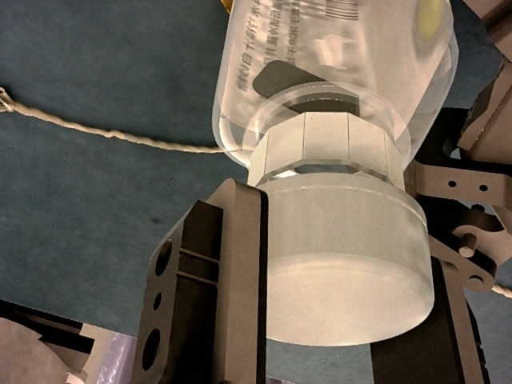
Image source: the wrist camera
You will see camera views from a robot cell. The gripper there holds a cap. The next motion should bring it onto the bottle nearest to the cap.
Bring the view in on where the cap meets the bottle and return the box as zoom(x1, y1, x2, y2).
zoom(180, 20, 490, 330)
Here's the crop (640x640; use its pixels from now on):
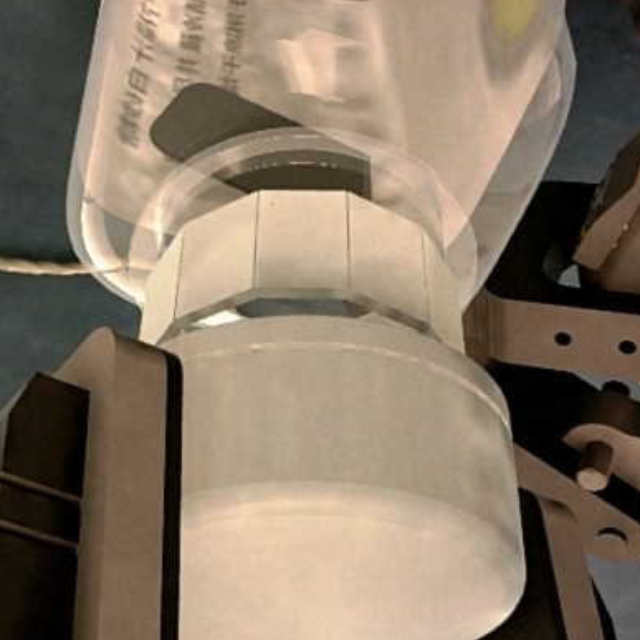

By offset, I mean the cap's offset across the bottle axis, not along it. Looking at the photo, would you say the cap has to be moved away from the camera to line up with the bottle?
Yes

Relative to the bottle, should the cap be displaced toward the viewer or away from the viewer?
Away from the viewer

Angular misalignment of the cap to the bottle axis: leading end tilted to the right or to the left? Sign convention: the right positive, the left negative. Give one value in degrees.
-2

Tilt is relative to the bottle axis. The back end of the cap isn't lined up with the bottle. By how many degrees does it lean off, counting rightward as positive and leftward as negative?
+2°

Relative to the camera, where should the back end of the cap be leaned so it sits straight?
Toward the camera

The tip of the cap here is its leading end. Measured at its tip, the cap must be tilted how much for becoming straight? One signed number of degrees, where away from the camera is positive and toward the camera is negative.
+10°
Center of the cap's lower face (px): [297, 431]
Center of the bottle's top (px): [298, 406]
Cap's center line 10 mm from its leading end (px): [299, 523]
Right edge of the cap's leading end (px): [506, 431]
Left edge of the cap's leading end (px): [95, 432]
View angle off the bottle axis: 49°
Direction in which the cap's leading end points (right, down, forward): [0.05, -0.83, 0.55]
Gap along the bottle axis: 0.63 cm
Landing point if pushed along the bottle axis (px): [298, 385]
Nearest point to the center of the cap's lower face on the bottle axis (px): [297, 452]
